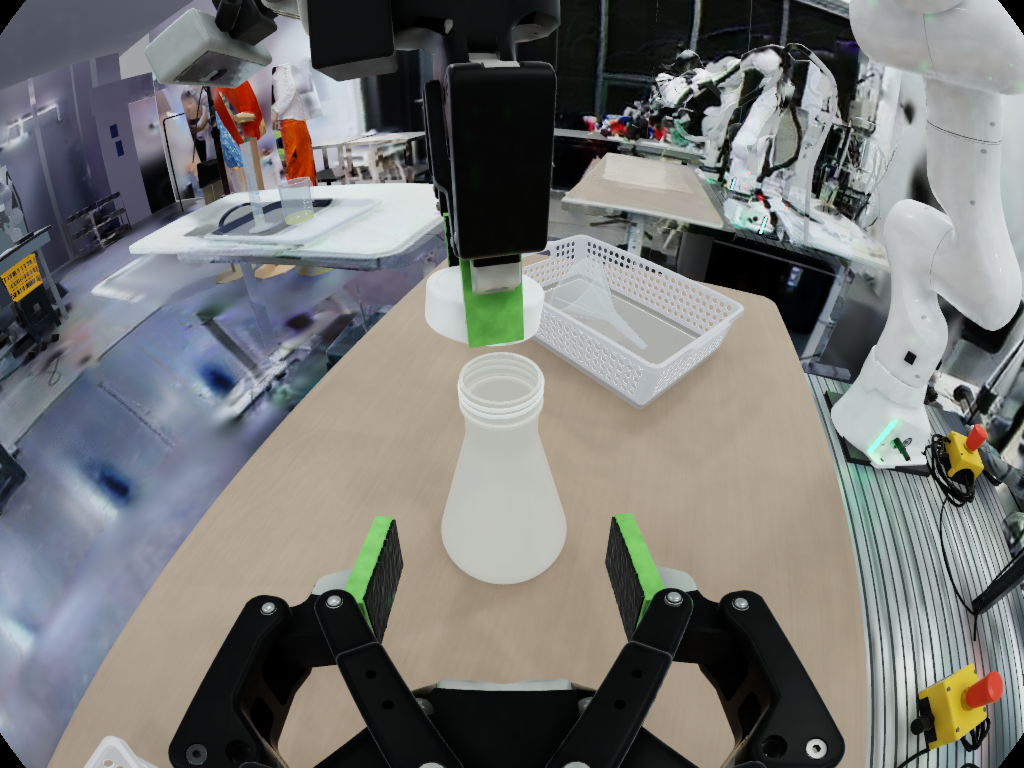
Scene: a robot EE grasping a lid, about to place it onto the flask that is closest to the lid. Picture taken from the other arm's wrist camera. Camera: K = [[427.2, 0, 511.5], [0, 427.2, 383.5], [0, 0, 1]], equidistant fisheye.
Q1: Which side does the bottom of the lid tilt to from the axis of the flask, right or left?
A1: left
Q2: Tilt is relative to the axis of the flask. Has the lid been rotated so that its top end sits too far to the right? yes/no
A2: yes
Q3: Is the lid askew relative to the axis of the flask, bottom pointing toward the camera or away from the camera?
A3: toward
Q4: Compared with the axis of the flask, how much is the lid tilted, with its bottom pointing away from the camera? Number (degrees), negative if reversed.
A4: -5
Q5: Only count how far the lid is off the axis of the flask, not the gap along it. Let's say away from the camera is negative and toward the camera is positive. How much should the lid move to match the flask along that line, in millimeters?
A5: -5.7 mm
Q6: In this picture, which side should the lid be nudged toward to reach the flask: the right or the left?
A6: It should be nudged toward the right.
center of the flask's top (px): (501, 375)
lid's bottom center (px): (482, 319)
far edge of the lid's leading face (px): (481, 297)
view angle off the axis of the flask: 51°
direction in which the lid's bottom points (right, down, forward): [-0.13, 0.82, 0.55]
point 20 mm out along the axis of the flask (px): (500, 345)
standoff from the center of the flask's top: 39.5 mm
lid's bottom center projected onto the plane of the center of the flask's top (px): (485, 383)
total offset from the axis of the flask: 10.4 mm
